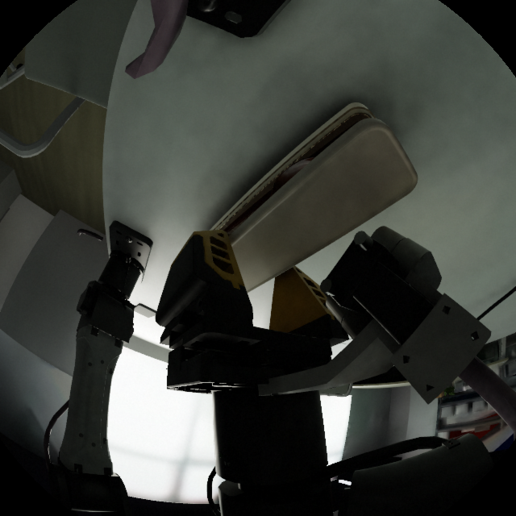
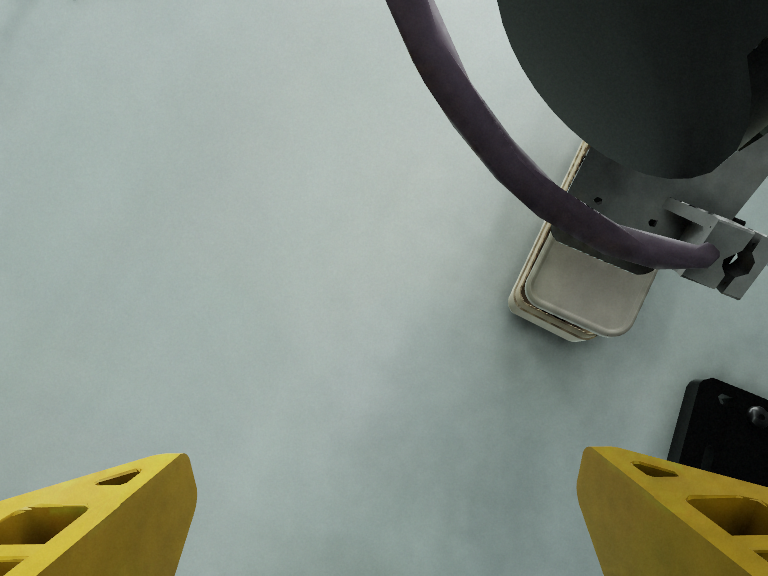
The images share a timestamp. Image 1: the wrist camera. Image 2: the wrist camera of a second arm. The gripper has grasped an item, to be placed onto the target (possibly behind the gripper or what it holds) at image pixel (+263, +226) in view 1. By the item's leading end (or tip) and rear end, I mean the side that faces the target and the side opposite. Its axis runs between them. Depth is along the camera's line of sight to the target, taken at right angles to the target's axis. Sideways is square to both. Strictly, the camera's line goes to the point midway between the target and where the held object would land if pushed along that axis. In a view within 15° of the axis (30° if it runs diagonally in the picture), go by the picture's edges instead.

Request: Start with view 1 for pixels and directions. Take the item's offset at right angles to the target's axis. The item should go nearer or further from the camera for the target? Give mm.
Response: Further, 2.2 mm.
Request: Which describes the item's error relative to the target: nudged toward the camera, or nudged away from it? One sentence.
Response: It's nudged toward the camera.
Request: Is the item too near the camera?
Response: Yes
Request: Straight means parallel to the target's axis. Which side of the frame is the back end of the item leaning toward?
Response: Right
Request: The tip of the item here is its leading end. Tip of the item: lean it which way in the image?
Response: Right
